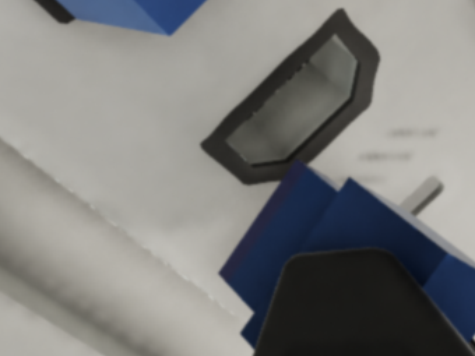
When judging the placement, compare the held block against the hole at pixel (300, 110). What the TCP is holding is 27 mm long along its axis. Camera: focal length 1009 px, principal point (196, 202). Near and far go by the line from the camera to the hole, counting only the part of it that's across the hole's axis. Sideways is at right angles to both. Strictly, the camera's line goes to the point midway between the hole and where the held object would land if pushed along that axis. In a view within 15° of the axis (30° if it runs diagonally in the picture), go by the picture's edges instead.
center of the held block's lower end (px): (278, 227)
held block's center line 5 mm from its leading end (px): (300, 248)
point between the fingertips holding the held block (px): (372, 282)
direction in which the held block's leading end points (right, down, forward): [-0.46, -0.46, 0.75]
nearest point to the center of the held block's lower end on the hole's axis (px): (336, 145)
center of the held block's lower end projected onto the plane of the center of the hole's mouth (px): (246, 189)
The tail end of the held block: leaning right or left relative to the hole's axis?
right
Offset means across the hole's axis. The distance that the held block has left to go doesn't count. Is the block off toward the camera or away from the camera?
away from the camera
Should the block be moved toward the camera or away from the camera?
toward the camera
